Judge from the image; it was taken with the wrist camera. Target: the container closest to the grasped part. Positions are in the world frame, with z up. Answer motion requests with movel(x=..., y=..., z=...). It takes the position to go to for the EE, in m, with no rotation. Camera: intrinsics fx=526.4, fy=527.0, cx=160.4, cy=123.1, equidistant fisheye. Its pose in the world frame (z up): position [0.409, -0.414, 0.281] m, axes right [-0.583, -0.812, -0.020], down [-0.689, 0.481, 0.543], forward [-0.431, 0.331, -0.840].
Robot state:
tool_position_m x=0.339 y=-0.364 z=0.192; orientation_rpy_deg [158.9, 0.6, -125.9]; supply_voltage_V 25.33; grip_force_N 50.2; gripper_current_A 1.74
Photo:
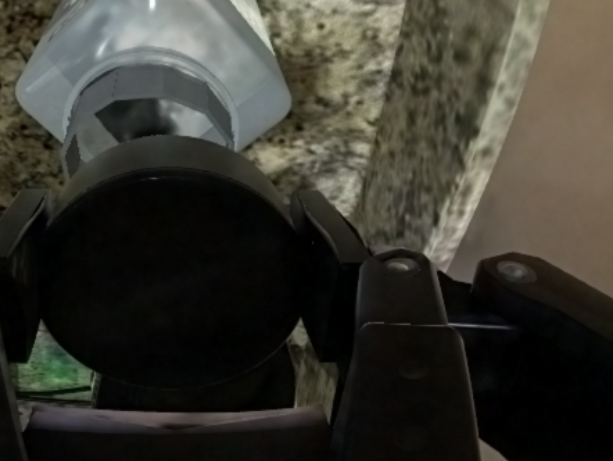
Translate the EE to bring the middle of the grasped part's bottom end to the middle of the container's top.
movel(x=0.340, y=-0.357, z=0.159)
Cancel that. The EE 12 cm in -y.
movel(x=0.339, y=-0.484, z=0.192)
